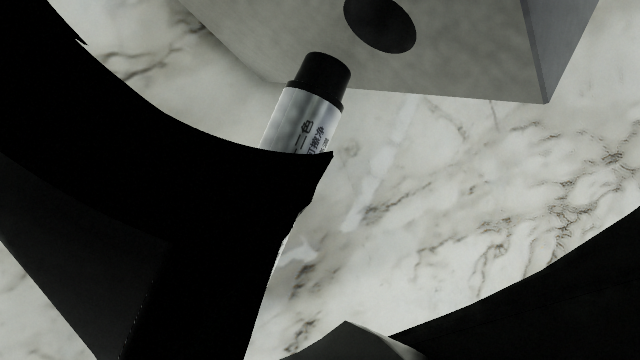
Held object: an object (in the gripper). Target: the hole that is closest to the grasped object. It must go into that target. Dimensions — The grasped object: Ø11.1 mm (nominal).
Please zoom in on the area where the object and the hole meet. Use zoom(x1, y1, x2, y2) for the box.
zoom(230, 0, 460, 230)
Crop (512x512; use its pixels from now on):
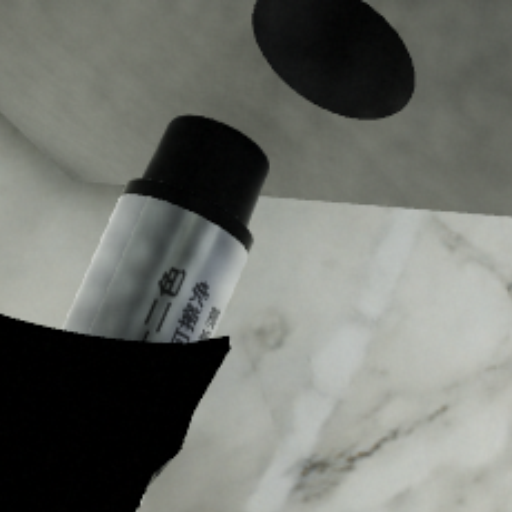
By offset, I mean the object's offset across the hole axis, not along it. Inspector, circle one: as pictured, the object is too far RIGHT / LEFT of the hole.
Left
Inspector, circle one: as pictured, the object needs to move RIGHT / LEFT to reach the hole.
Right
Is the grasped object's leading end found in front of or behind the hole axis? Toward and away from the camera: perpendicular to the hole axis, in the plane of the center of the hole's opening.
Behind
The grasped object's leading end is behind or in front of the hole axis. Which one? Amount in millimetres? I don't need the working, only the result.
Behind, 8.1 mm
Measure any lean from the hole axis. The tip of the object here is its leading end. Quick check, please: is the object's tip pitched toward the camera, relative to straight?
Yes
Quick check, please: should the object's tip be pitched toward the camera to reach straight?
No
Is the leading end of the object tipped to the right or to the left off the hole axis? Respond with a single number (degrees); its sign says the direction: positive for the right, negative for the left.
-8
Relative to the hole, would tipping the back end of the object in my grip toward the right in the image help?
No
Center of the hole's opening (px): [331, 55]
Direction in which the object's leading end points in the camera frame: [0.39, -0.92, 0.06]
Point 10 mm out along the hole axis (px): [262, 167]
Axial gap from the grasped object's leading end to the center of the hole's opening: 6.3 mm
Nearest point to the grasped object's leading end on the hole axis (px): [288, 125]
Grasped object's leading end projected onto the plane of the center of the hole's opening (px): [260, 81]
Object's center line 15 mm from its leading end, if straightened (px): [123, 298]
